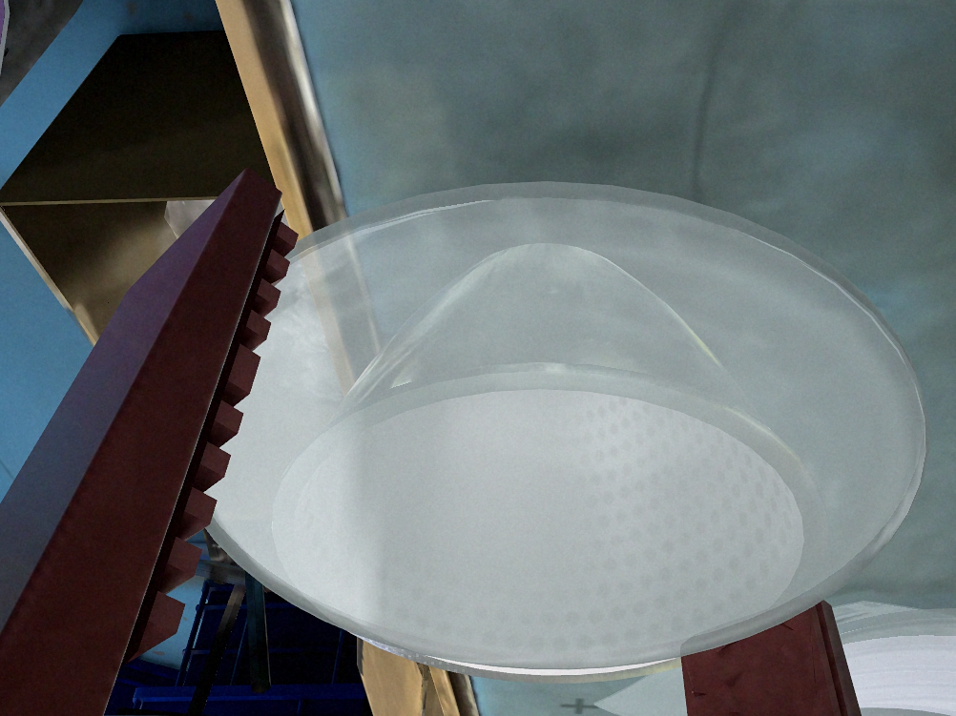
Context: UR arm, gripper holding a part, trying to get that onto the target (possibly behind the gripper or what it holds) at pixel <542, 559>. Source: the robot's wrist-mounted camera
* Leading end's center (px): [537, 482]
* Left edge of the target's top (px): [274, 554]
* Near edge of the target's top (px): [544, 368]
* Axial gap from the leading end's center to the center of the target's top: 5.3 mm
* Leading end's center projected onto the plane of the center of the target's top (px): [537, 448]

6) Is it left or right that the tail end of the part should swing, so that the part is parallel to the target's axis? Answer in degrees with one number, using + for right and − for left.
0

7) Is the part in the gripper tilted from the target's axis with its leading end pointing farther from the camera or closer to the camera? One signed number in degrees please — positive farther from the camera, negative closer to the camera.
0

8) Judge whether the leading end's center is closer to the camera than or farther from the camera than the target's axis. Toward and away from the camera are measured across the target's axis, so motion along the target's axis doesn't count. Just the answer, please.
Closer

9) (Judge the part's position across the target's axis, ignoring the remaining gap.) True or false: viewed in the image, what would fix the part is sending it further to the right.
True

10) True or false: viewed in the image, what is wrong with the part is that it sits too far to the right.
False
